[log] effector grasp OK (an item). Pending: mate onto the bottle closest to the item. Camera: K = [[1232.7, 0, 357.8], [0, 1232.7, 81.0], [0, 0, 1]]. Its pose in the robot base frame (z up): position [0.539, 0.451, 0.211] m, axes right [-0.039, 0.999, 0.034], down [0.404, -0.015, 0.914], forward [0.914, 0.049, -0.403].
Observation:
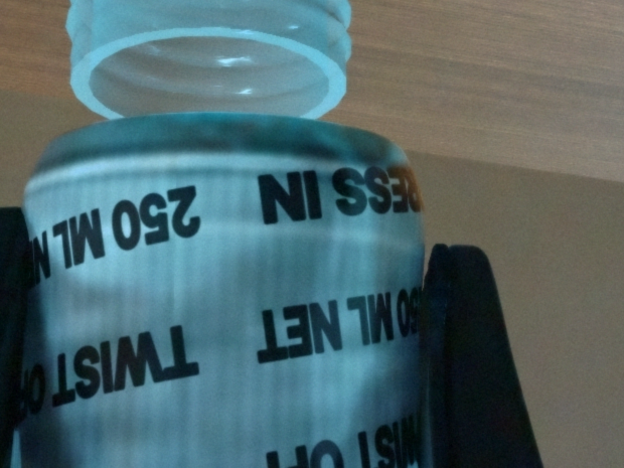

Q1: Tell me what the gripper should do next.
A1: Swing the item's back end 8° toward the viewer, pivoting on its leading end. Move the item 2 mm to the left. Then slide it straight on.

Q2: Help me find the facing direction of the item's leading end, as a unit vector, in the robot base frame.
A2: [-0.14, 0.02, -0.99]

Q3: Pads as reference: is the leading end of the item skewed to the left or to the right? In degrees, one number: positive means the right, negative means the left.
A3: 1

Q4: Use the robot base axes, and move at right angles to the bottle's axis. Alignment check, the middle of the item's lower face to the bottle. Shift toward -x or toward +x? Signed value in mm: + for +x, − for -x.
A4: 0

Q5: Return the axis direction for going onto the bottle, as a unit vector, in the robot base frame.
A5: [0.00, 0.00, -1.00]
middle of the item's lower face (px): (228, 154)
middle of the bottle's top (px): (210, 88)
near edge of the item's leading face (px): (229, 107)
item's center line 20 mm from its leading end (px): (221, 399)
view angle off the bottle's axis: 66°
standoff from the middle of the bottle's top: 6 mm
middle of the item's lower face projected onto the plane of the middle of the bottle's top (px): (228, 89)
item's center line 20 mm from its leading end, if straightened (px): (225, 395)
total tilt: 8°
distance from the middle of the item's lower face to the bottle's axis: 2 mm
